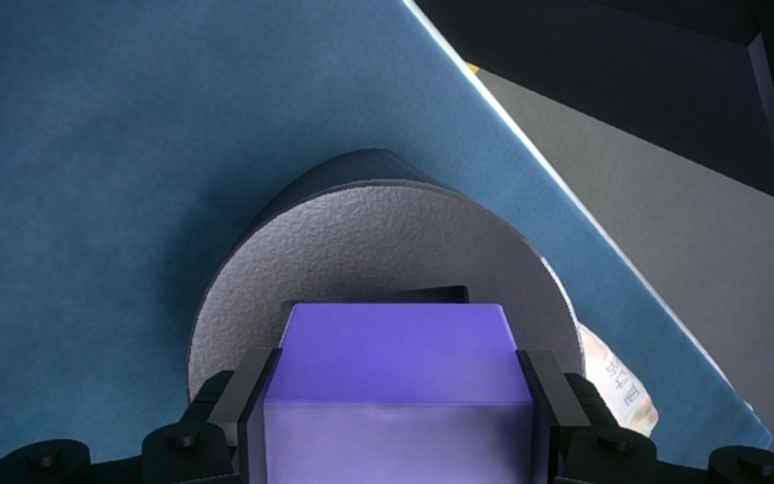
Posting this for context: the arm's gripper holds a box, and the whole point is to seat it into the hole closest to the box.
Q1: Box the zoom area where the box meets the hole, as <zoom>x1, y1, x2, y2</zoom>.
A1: <zoom>240, 54, 670, 484</zoom>
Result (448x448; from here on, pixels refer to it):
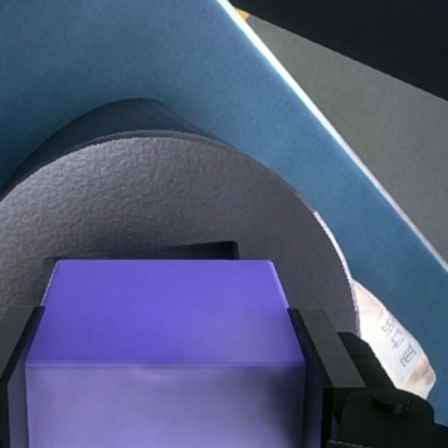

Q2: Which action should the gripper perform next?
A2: Tilt the box's rear end 9.5° toward the camera, pivoting on its leading end. Roll it 5.2° counterclockwise, as seen from its rear end. Shift the box 4.2 mm left and 3.7 mm away from the camera. Then slide it straight in.

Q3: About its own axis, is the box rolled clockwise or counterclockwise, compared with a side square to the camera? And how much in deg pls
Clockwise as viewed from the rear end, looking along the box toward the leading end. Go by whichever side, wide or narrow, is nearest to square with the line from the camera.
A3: 0.1° clockwise

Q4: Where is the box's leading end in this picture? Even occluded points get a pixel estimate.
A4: (167, 355)

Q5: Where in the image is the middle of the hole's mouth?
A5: (151, 342)

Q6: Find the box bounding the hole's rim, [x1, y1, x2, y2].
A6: [42, 238, 257, 443]

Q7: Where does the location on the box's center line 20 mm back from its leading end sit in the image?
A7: (167, 398)

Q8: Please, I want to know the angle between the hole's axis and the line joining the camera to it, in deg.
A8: 17.3

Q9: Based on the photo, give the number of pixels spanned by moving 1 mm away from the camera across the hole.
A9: 3.6

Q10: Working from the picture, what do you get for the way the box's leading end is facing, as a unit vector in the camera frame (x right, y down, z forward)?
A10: [0.01, -0.28, 0.96]

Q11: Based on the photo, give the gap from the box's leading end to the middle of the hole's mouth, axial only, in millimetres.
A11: 21.2

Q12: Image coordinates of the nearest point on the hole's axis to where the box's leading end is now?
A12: (149, 369)

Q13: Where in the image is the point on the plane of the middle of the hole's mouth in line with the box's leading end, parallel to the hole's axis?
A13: (167, 330)

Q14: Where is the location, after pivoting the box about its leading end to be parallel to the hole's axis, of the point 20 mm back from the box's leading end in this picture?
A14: (167, 384)
